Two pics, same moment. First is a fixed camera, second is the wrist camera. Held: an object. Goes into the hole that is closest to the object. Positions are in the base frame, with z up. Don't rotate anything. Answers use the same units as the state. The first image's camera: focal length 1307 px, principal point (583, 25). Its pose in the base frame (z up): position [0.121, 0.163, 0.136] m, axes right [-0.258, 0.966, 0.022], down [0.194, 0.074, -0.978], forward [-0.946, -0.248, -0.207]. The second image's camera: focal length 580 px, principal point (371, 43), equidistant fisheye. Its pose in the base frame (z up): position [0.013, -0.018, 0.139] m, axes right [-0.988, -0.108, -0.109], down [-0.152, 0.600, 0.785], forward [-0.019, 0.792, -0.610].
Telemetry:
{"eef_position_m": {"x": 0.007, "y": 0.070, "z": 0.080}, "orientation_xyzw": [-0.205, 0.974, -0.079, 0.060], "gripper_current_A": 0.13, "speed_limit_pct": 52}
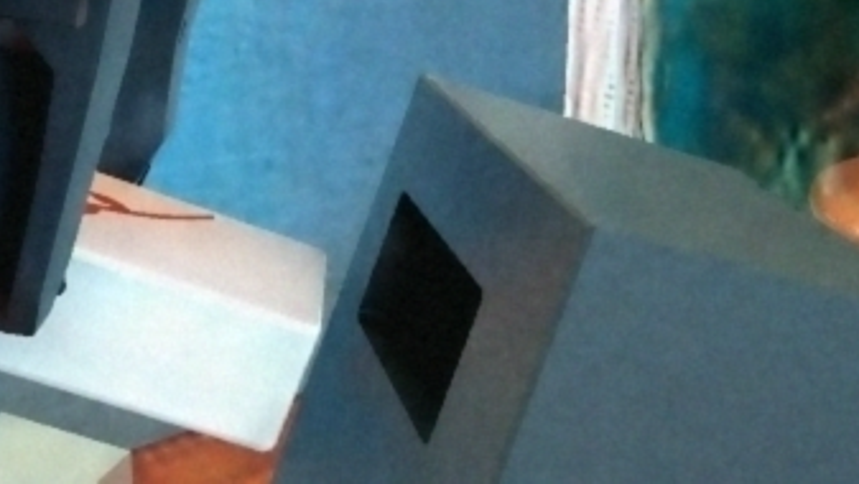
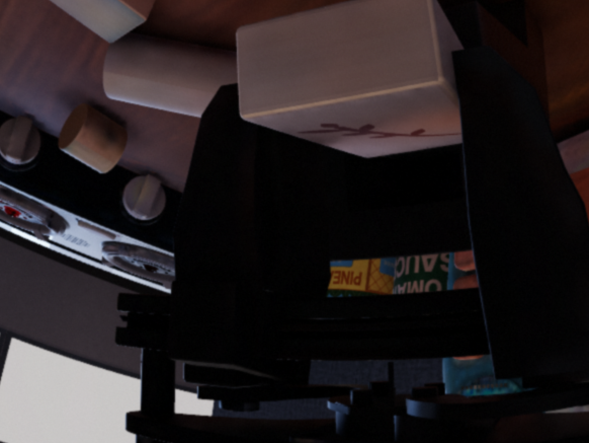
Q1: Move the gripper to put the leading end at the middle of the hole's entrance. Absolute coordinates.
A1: {"x": 0.009, "y": 0.084, "z": 0.088}
